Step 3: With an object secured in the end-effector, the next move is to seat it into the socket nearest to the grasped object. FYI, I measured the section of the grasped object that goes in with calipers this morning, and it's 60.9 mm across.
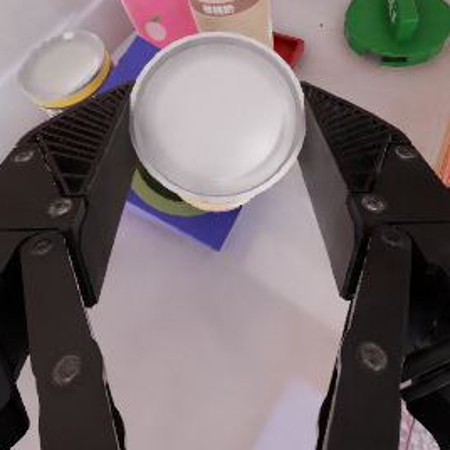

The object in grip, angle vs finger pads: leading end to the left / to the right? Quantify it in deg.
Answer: 0°
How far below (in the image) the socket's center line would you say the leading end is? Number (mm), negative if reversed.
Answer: 7.0
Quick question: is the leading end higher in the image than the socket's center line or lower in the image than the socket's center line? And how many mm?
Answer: 7.0 mm lower
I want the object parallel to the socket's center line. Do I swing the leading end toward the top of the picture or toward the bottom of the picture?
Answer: Up
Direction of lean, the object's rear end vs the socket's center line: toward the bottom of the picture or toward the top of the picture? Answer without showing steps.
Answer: Up
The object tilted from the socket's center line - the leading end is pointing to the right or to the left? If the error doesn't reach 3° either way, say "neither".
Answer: Right
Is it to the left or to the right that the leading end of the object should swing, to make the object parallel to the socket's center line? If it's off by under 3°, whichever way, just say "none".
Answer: Left
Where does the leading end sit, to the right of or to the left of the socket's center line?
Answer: Right
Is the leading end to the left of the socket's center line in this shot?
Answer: No
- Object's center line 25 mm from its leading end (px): (217, 150)
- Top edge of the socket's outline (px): (190, 95)
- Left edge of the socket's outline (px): (132, 146)
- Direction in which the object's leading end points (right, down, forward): [-0.05, 0.25, 0.97]
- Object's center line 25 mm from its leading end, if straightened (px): (225, 154)
